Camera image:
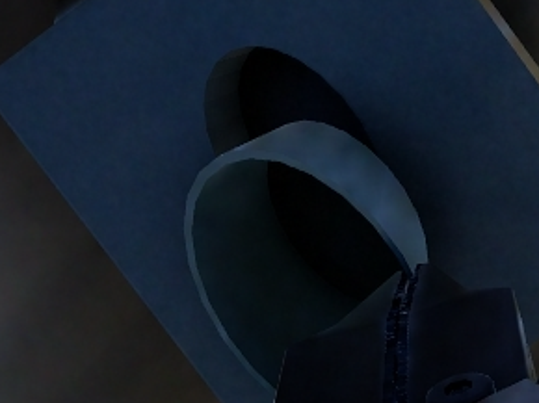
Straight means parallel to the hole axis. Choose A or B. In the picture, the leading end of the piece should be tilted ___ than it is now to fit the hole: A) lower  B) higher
A
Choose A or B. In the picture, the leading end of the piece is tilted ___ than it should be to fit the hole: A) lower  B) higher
B
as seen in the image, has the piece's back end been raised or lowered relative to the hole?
it's been lowered.
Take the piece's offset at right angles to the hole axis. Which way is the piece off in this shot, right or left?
It's off to the right.
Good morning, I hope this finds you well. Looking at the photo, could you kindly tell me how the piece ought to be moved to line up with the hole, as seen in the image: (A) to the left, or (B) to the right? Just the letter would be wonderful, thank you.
A
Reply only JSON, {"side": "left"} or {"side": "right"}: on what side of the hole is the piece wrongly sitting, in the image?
{"side": "right"}
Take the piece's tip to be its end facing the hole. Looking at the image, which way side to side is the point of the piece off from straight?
Left
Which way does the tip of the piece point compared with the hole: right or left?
Left
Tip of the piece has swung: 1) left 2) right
1
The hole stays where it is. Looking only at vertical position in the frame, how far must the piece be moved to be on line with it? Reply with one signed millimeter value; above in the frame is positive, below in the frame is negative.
+9 mm
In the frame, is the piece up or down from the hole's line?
It's down from the line in the frame.
